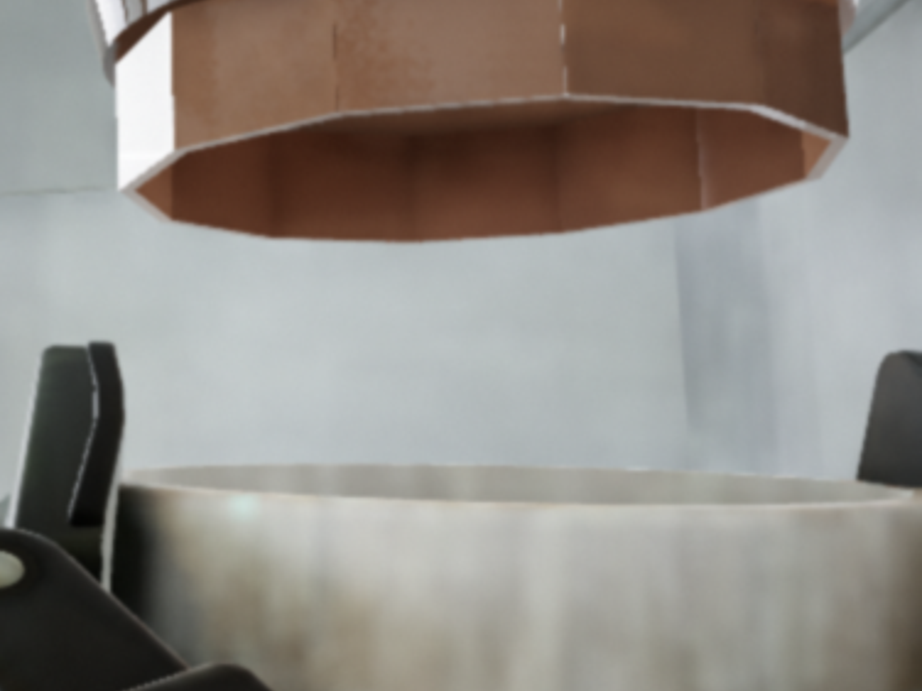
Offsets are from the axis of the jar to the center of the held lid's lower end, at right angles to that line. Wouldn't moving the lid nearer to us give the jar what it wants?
No
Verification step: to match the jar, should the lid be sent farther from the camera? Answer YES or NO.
YES
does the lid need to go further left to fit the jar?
yes
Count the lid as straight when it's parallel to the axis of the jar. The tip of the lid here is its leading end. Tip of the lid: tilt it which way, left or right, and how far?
3.0° to the left
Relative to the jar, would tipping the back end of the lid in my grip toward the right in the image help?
Yes
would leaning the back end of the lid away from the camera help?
no
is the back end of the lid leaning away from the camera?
yes
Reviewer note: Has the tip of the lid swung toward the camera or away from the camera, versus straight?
The tip has swung 4.3° toward the camera.
